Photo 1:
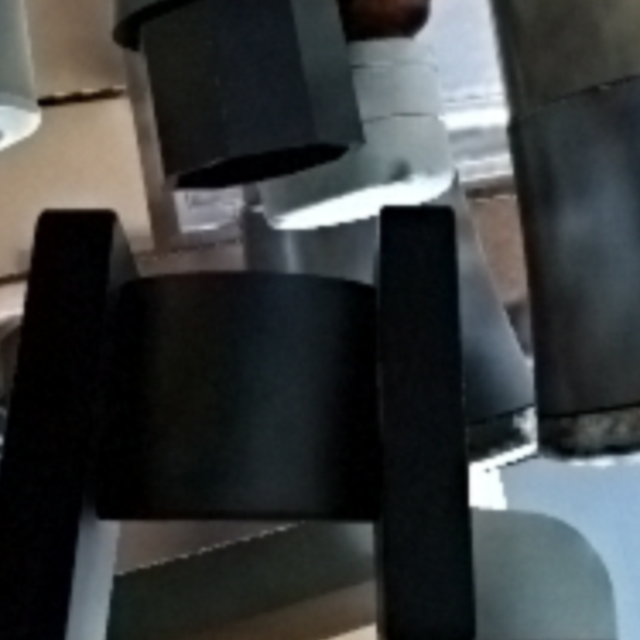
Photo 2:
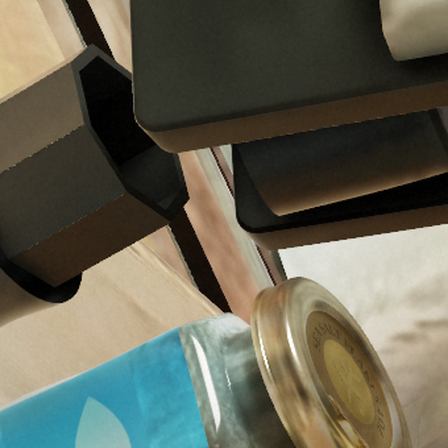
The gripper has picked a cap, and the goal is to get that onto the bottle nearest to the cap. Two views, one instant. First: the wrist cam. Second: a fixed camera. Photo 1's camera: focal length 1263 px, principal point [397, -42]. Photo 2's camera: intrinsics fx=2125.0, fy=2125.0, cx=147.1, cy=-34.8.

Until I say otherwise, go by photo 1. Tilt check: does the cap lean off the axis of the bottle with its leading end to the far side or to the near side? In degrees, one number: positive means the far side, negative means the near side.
+5

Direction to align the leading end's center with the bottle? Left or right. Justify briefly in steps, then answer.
Leading end at [253, 293], bottle at [261, 167]
Gap along the axis ≈ 12.2 mm
Pushed straight on, it lands at [232, 170]
Its miss has a component of 29.3 px left
Scale that way ≈ 10.0 px/mm
Offset = 29.3 / 10.0 = 2.9 mm
So: right

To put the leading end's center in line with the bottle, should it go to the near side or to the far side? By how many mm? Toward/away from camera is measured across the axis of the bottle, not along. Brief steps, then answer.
Photo 1: leading end at [253, 293], bottle at [261, 167]
Photo 2: leading end at [242, 100], bottle at [131, 131]
Let g be the gap along the axis, d the offset away from photo 1's camera, and s the offset to the right in photo 1
s ≈ -2.9 mm
In photo 1 it looks 11.8 mm out along the axis: 0.99 g + 0.16 d = 11.8
In photo 2 it looks 3.1 mm across the axis (down is positive): -0.85 d - 0.52 s = 3.1
Solving: g = 12.2 mm, d = -1.9 mm
So: far side, 1.9 mm
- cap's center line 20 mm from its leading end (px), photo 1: [242, 517]
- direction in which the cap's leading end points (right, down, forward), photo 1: [0.01, -0.92, 0.40]
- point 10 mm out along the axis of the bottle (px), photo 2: [206, 87]
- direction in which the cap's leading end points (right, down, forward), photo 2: [-0.93, 0.33, 0.19]
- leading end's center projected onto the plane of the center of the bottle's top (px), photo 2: [150, 153]
